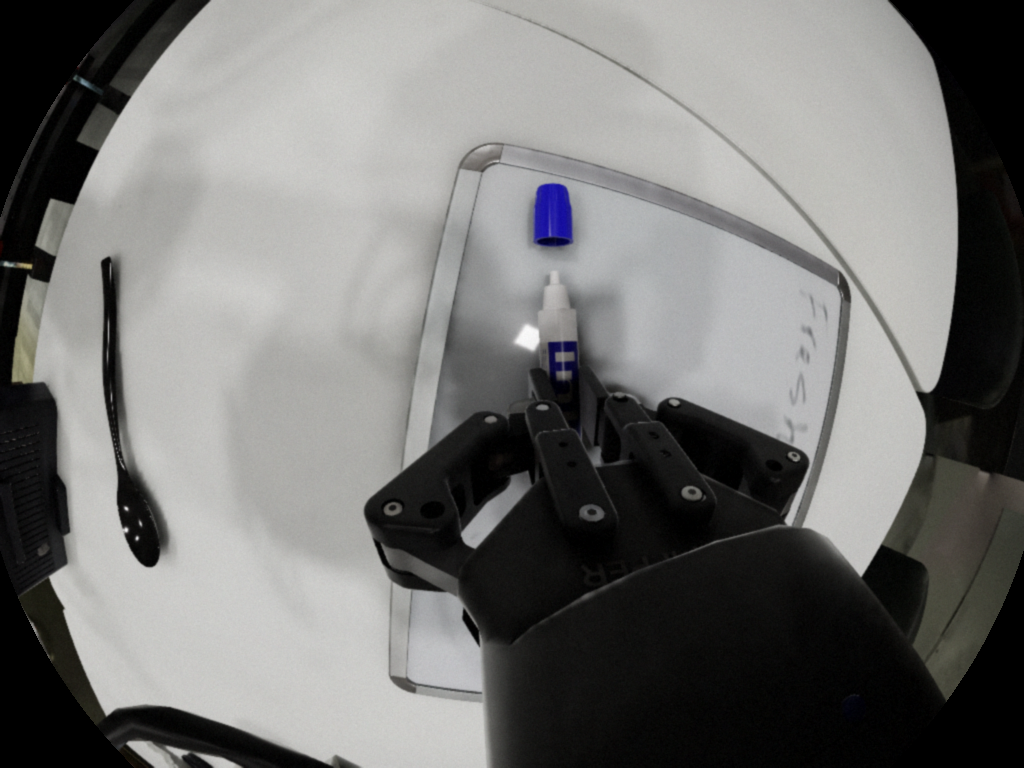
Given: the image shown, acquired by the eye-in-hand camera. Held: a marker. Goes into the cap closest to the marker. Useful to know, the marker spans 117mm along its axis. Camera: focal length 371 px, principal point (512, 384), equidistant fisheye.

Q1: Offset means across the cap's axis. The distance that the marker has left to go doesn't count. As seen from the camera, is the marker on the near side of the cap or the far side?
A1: far
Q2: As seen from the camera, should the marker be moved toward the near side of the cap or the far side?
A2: near
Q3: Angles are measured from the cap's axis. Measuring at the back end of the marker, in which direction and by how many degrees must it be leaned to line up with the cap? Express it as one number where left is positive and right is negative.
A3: +3.2°
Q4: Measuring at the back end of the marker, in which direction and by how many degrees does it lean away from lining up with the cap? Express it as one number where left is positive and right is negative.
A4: -3.2°
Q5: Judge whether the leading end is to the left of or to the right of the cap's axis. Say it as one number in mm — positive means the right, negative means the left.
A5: 0.2
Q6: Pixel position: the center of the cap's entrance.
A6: (553, 241)
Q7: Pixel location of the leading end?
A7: (554, 271)
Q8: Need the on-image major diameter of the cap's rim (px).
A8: 33 px
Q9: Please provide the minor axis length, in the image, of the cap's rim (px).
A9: 8 px
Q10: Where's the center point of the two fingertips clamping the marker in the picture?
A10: (558, 385)
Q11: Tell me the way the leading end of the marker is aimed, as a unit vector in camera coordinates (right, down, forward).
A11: [-0.05, -1.00, -0.07]
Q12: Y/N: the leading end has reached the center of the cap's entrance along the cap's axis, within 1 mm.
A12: no
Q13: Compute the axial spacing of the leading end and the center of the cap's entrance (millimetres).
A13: 13.7 mm
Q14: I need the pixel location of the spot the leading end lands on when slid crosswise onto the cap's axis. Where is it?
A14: (553, 270)
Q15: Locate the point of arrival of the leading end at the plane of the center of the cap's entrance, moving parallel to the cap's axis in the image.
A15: (553, 243)
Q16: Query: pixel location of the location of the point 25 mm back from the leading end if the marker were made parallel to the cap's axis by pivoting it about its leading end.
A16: (554, 325)
